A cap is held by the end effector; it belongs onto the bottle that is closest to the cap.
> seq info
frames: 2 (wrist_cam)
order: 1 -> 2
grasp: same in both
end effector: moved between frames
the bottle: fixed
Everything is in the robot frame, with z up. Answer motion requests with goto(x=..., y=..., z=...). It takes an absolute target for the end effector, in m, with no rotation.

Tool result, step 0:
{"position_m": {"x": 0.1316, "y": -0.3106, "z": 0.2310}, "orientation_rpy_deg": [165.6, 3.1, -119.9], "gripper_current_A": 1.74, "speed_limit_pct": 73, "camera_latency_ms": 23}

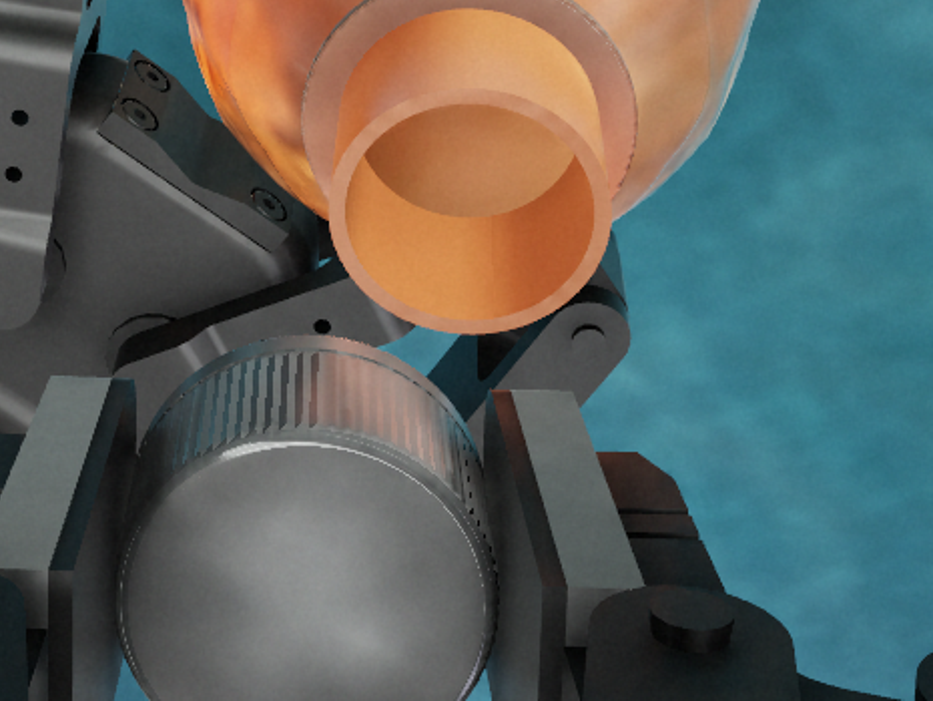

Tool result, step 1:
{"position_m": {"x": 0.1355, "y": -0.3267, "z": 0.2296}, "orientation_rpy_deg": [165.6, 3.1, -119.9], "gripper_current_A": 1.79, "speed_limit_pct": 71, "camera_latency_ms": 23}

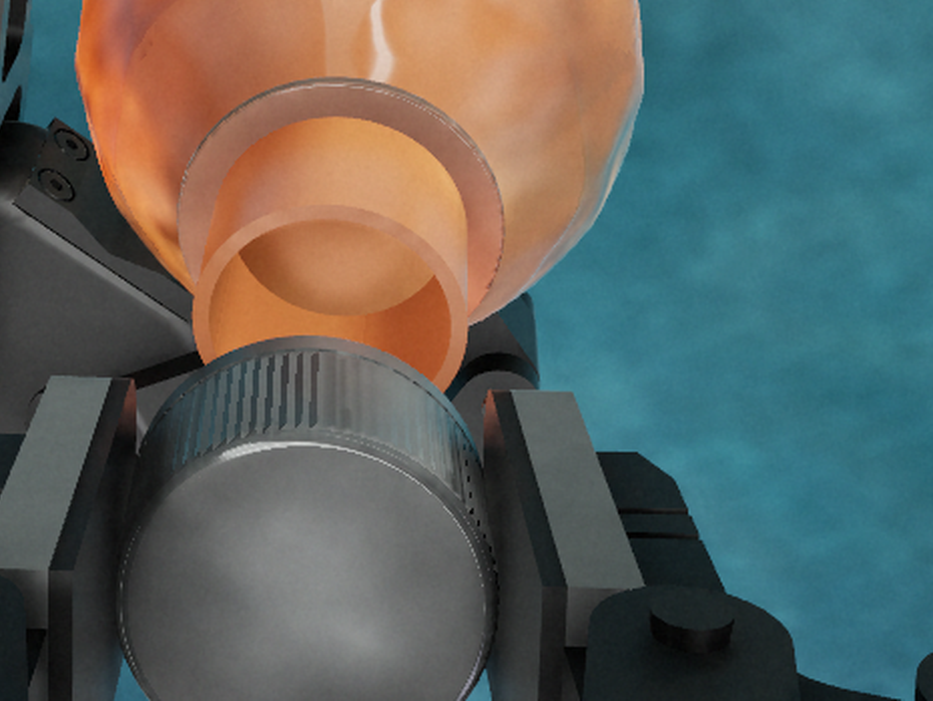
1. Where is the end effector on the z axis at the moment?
0.2296 m

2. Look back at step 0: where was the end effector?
{"x": 0.1316, "y": -0.3106, "z": 0.2310}

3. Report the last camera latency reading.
23 ms

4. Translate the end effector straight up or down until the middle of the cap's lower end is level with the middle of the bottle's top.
goto(x=0.1355, y=-0.3267, z=0.2140)
